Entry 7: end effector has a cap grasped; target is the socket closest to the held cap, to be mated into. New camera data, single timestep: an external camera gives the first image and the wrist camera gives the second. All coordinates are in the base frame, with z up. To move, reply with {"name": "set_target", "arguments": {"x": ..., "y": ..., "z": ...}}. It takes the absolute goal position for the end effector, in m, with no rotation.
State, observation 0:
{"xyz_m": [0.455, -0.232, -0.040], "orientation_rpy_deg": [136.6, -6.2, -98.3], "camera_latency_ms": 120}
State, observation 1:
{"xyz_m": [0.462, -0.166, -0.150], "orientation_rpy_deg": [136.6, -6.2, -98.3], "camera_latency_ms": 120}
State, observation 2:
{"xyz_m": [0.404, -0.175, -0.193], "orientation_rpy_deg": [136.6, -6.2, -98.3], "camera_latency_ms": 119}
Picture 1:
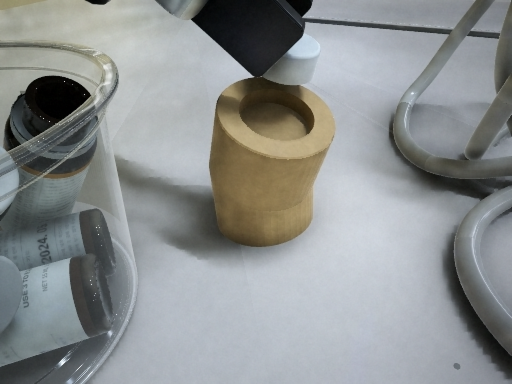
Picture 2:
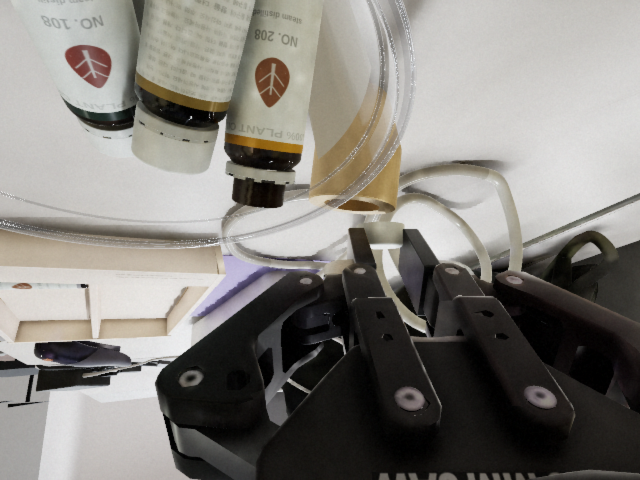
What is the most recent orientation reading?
[136.6, -6.2, -98.3]

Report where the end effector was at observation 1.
[0.462, -0.166, -0.150]
